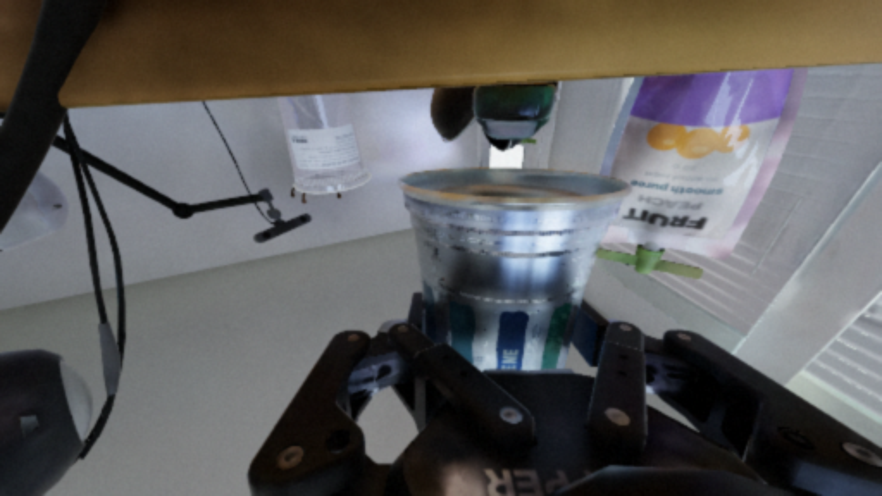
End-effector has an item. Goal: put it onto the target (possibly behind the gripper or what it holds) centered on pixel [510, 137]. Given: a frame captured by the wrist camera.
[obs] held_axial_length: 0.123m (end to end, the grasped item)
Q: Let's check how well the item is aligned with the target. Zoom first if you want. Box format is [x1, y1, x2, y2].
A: [360, 80, 710, 430]
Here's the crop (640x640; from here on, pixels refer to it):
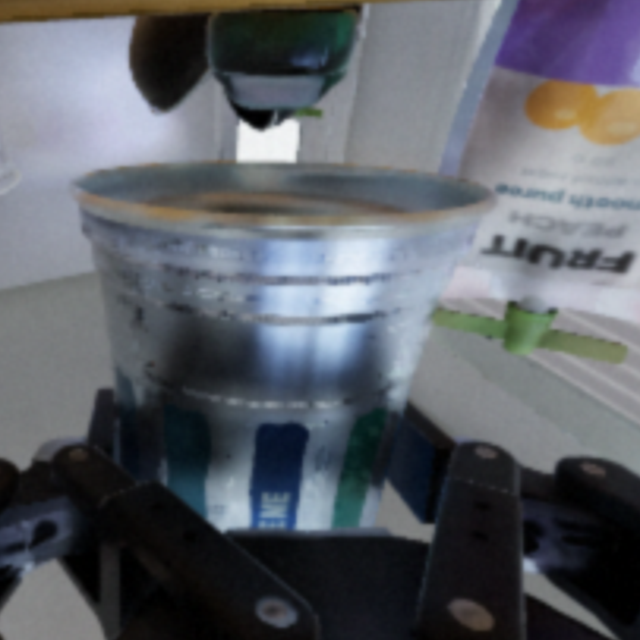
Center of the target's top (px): [275, 106]
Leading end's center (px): [266, 178]
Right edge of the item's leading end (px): [485, 184]
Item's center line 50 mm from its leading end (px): [252, 361]
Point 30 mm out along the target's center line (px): [264, 228]
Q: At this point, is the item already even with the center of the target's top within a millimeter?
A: No
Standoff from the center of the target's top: 16.6 mm
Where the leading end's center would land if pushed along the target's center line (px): [272, 106]
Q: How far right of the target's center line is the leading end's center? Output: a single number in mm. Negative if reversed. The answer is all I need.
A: -0.5
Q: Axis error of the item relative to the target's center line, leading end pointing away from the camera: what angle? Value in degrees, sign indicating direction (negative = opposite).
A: 11
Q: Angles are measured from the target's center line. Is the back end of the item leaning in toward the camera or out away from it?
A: toward
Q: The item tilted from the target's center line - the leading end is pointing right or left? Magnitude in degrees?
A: 0°
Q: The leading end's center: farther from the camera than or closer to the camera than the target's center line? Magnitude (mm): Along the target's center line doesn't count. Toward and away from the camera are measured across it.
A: Can't tell exactly from this view: somewhere between 3.0 mm closer and 11.0 mm farther. A closer look or another angle would help.
